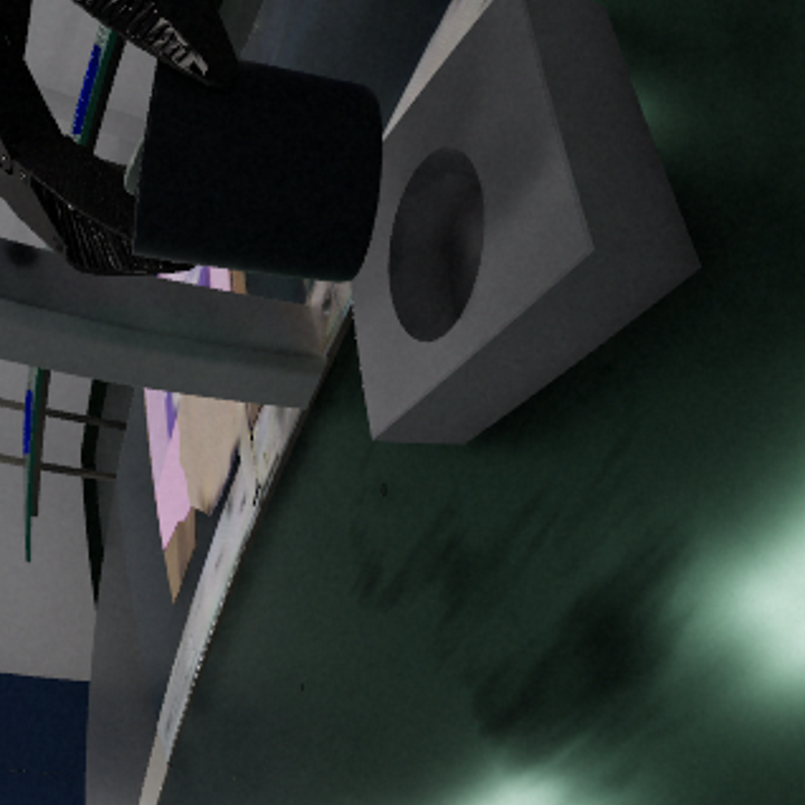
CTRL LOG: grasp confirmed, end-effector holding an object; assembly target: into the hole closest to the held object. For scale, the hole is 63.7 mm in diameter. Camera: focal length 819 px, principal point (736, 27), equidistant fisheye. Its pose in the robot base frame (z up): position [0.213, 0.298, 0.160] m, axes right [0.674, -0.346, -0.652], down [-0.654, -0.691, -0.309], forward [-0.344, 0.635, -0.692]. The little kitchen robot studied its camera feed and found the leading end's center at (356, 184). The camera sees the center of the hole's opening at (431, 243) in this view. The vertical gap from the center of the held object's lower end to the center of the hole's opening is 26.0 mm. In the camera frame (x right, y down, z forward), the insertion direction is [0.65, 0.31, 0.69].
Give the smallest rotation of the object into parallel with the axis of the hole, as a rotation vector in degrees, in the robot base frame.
[1, 9, 0]

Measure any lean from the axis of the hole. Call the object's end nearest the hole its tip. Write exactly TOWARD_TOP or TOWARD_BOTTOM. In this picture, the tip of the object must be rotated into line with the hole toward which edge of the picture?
TOWARD_BOTTOM

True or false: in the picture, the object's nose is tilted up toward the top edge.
True

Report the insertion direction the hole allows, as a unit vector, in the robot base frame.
[0.00, 0.00, -1.00]

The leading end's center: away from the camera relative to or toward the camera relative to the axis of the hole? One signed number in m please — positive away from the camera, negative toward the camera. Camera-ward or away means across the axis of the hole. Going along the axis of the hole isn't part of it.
0.009

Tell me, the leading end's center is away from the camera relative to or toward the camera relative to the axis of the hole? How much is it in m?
Away, 0.009 m

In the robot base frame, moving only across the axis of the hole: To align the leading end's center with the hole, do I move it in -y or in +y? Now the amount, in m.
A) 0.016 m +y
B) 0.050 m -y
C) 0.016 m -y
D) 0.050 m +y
C

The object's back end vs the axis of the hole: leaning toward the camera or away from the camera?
Away

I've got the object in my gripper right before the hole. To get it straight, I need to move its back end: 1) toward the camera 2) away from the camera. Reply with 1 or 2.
1
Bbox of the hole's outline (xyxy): [388, 146, 484, 342]
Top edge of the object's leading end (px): (368, 87)
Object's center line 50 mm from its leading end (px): (202, 158)
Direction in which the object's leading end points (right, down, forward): [0.75, 0.21, 0.62]
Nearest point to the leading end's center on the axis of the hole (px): (358, 228)
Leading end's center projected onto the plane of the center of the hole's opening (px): (426, 201)
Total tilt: 9 deg
